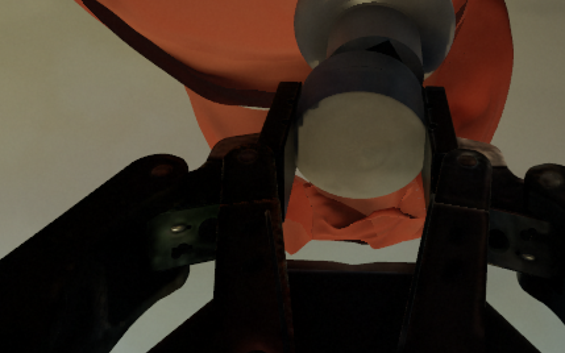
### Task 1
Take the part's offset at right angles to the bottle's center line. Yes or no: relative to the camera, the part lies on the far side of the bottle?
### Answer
Yes
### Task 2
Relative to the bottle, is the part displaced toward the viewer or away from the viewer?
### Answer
Away from the viewer
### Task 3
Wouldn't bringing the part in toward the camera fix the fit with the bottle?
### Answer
Yes
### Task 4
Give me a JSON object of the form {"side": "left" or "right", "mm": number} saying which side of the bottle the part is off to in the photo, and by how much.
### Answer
{"side": "left", "mm": 3.6}
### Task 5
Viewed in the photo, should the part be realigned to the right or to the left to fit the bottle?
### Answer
Right
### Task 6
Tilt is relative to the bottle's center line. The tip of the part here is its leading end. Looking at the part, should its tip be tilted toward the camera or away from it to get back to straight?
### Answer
toward
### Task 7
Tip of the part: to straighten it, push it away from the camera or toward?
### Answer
Toward
